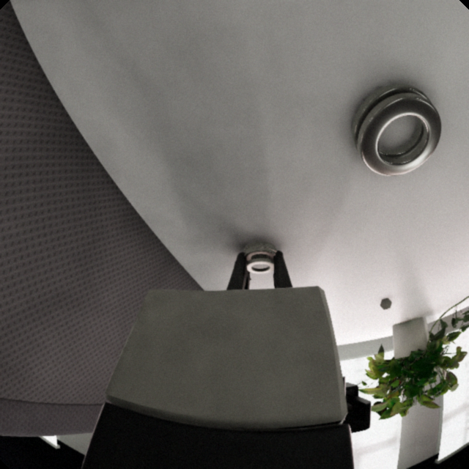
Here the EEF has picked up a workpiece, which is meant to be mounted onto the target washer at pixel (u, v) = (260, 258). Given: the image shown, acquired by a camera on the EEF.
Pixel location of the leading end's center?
[260, 265]
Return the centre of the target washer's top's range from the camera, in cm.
13.5 cm
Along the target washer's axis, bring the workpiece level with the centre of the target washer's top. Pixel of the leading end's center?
[260, 261]
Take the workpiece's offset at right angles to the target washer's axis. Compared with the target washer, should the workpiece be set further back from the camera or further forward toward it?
Further forward
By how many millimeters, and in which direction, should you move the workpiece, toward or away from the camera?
4.4 mm toward the camera
